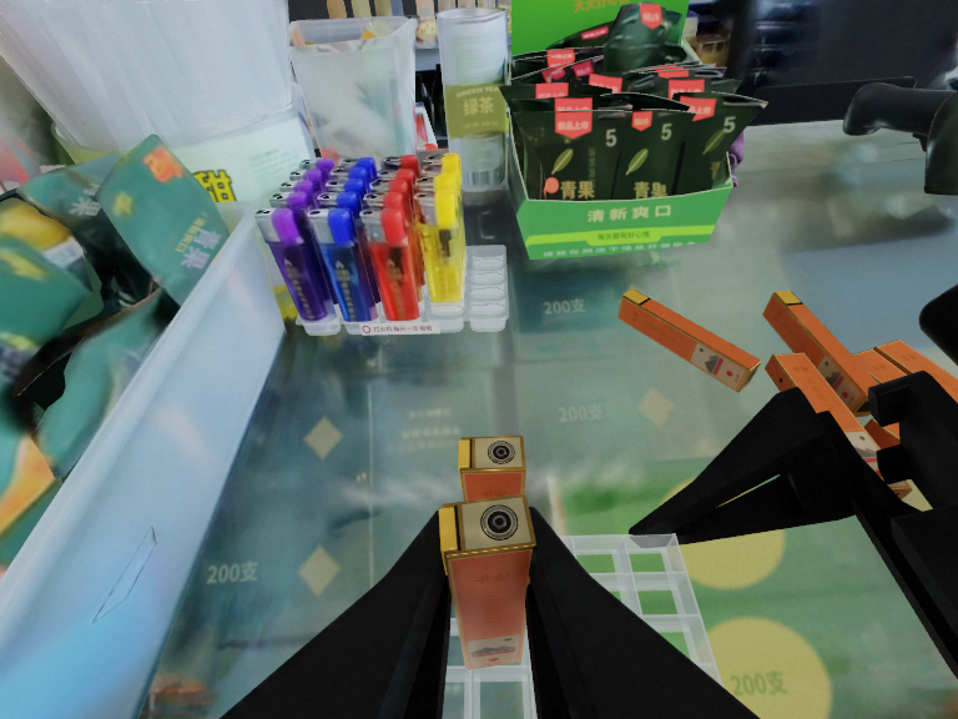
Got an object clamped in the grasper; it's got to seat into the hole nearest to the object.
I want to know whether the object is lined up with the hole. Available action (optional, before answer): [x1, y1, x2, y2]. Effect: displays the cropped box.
[390, 529, 580, 719]
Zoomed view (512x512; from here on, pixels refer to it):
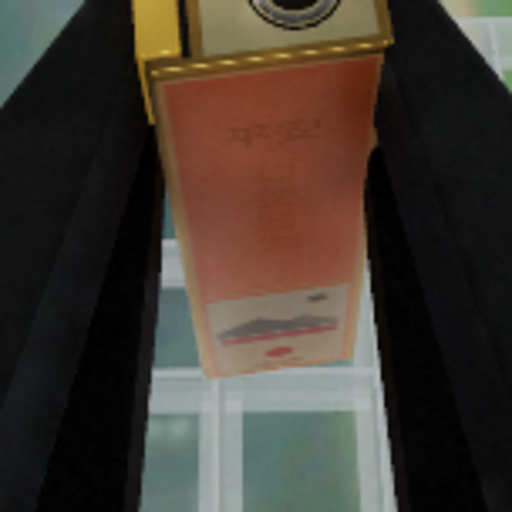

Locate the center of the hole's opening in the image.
(294, 303)

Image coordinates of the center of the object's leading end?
(273, 314)

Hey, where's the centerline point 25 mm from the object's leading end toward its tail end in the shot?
(270, 244)

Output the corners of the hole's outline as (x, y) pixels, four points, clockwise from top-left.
(219, 245), (366, 243), (375, 365), (218, 368)

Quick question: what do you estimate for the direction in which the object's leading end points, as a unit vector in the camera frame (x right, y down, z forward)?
[0.03, 0.72, 0.69]

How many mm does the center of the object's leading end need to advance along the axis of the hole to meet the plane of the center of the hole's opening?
Hard to tell from nearly end-on: about 0 to 18 mm. A look from the side would help.

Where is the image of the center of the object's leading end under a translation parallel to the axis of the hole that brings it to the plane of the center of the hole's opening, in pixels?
(274, 330)

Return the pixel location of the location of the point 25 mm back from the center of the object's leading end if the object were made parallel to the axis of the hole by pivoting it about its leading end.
(267, 249)

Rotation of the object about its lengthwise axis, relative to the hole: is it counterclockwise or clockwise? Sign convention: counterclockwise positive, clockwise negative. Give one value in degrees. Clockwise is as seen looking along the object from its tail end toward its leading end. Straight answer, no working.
+7

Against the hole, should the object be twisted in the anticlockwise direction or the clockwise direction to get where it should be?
clockwise

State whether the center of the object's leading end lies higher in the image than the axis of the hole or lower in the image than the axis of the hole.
Lower

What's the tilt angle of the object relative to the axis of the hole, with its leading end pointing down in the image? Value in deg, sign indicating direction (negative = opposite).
+1

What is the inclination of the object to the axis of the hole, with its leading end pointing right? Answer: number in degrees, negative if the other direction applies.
-1

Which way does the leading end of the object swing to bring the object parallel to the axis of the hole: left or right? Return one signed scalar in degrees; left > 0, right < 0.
-1
